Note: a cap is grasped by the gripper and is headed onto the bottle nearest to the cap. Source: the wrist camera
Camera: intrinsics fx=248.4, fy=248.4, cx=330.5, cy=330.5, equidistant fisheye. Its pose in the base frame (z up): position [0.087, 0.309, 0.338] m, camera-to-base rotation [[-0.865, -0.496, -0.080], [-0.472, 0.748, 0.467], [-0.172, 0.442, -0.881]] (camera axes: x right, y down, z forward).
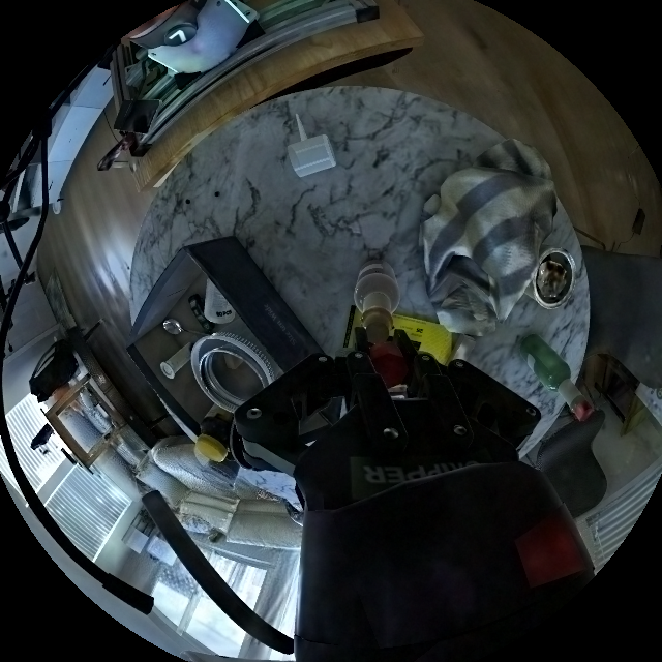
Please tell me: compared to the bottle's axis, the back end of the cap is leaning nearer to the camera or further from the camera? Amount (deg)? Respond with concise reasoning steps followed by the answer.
If it were straight, the cap would be seen about 33° from end-on
It's seen about 31° from end-on
Its back end leans 33 - 31 = 2° nearer to the camera, so its leading end points further from the camera
Final answer: nearer, 2 degrees

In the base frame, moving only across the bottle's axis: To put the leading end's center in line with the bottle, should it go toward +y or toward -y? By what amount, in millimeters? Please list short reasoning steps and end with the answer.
Move to the right ≈ -4.4 mm, along [-0.83, -0.56, 0.00]
Move further from the camera ≈ -0.9 mm, along [-0.56, 0.83, 0.00]
y: -4.4 × -0.56 + -0.9 × 0.83 = 1.7 mm
Final answer: +y, 1.7 mm

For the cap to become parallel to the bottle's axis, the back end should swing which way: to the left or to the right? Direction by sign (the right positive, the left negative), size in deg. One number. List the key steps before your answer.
Leading end at (383, 359)
10 mm back along its center line: (386, 367)
If it were straight, that would be at (383, 368)
The difference has a component of 2.8 px to the right
At about 1.73 px/mm, that's 2.8 / 1.73 = 1.6 mm
Its back end leans asin(1.6 / 10) = 9° that way, so its leading end points to the left
Final answer: -9

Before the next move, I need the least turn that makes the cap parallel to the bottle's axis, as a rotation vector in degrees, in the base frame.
[-8, 6, 0]

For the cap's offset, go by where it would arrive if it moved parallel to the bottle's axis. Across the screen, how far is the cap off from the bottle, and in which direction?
4.4 mm to the right

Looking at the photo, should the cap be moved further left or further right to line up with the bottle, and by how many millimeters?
Further left, 4.4 mm

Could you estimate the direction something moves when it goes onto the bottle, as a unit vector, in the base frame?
[0.00, 0.00, -1.00]
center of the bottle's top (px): (376, 333)
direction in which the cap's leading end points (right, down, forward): [0.01, -0.38, 0.92]
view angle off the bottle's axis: 27 degrees
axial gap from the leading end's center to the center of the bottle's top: 33.5 mm
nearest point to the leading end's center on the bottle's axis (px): (376, 358)
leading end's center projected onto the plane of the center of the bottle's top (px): (382, 334)
